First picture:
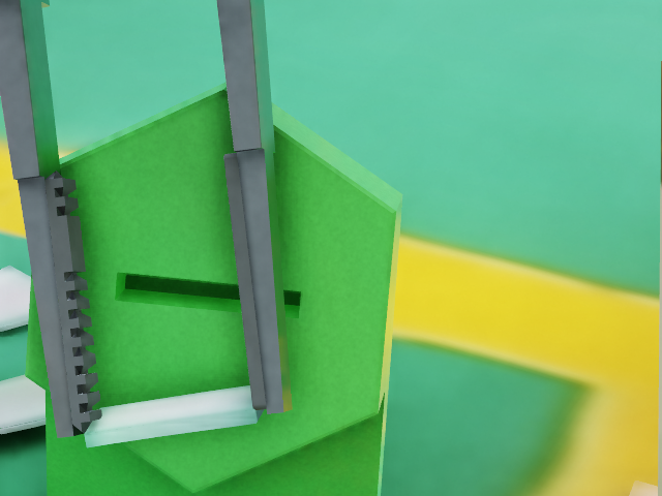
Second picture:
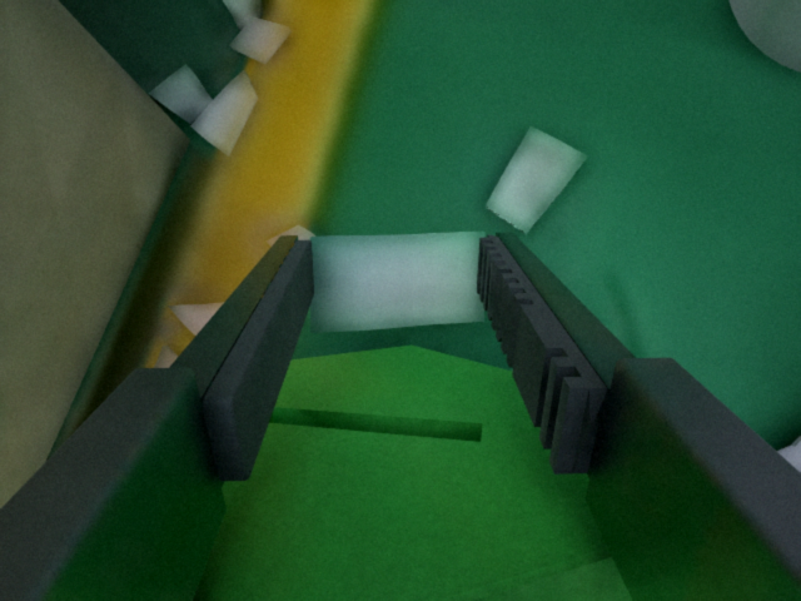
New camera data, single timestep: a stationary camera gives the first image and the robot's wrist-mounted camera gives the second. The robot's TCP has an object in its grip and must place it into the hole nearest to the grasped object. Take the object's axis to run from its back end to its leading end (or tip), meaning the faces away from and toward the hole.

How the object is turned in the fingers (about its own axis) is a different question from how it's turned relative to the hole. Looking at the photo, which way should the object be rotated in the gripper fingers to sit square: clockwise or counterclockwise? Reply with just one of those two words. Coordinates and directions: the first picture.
clockwise
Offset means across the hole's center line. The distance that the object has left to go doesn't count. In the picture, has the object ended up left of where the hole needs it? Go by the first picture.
Yes
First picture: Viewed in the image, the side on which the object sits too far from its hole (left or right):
Left
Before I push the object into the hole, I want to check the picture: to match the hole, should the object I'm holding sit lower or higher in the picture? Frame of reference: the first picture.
higher
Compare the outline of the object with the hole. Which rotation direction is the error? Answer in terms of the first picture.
Counterclockwise
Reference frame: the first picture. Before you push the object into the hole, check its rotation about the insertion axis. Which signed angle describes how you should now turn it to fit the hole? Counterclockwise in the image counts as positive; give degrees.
-14°
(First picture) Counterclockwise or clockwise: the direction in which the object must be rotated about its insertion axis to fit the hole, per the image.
clockwise
